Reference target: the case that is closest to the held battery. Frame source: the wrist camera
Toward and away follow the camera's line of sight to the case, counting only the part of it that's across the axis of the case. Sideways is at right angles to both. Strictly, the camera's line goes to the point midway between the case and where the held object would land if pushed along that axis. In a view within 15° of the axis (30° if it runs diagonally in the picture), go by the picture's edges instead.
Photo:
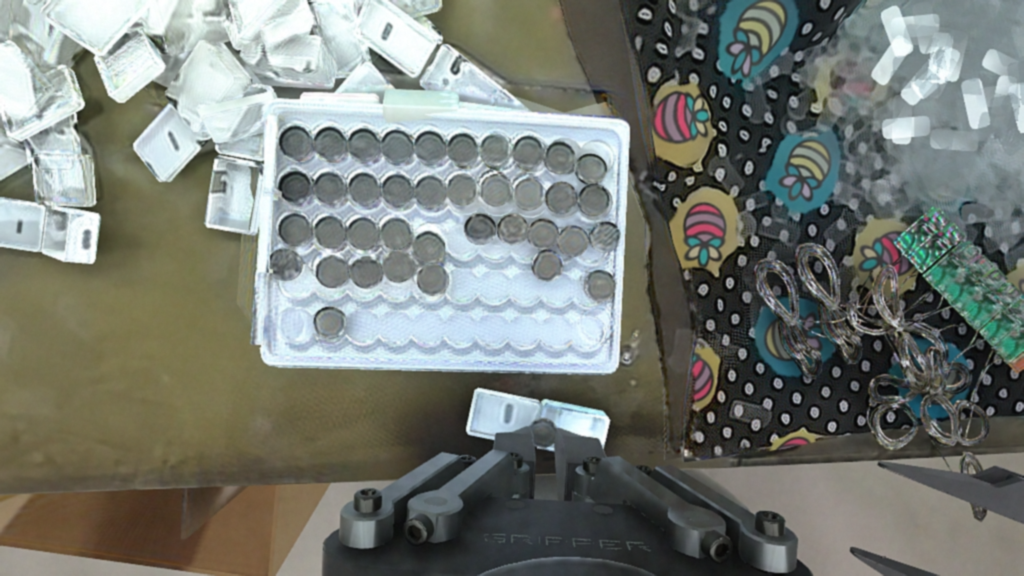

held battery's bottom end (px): (542, 431)
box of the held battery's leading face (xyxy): [527, 416, 557, 445]
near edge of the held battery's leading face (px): (536, 418)
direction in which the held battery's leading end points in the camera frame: [0.02, -0.08, 1.00]
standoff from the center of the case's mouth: 4 mm
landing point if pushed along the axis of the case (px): (541, 428)
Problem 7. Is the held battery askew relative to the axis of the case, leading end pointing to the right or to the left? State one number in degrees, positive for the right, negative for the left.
5
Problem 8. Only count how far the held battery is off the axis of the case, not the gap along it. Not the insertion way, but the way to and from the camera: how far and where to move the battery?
7 mm farther from the camera
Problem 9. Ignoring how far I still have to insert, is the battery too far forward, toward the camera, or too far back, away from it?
It's too far forward.
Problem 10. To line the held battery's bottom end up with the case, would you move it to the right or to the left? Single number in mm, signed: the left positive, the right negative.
-10
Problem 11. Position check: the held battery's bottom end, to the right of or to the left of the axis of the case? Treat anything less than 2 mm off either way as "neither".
left
